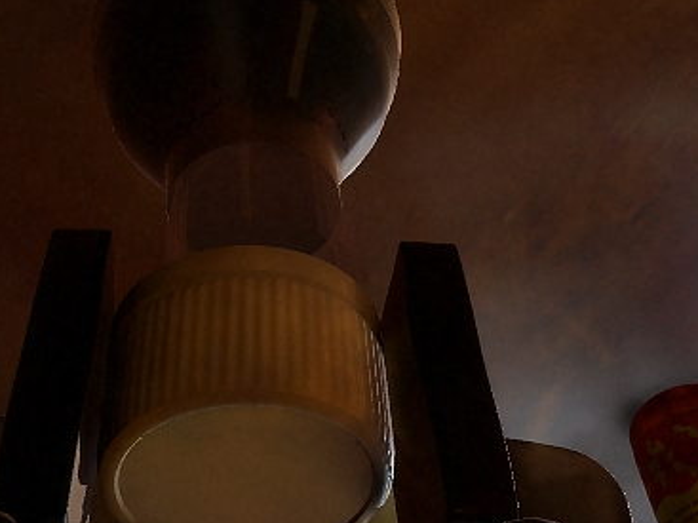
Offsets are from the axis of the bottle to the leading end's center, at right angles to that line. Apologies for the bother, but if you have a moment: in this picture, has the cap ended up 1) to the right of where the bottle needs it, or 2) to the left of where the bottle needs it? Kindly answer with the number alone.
2

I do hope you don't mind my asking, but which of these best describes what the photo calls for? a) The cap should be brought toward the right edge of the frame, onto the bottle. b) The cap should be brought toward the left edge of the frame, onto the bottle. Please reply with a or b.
a

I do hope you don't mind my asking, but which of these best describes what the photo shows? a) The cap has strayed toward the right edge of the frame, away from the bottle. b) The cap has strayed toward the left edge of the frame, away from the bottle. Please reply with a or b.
b

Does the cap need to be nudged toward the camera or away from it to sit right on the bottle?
Away from it

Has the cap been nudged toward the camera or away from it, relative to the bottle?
Toward it

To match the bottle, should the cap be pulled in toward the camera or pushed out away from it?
Pushed out
